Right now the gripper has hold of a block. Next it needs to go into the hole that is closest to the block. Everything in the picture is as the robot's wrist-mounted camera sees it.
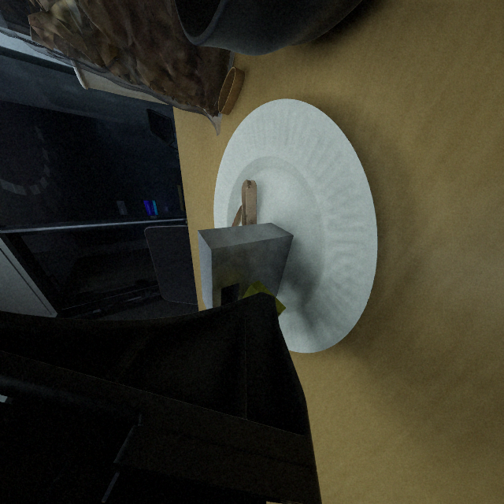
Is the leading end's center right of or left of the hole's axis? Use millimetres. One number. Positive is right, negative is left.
17

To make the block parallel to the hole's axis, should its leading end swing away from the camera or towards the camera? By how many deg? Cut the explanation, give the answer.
18 deg away

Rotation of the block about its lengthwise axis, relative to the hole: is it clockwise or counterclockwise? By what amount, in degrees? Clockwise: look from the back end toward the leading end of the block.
14 deg clockwise
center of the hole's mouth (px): (229, 298)
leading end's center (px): (248, 291)
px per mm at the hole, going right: 1.2
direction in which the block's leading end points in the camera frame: [-0.66, -0.61, 0.43]
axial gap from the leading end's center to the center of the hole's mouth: 5 mm
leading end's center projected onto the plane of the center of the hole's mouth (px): (246, 287)
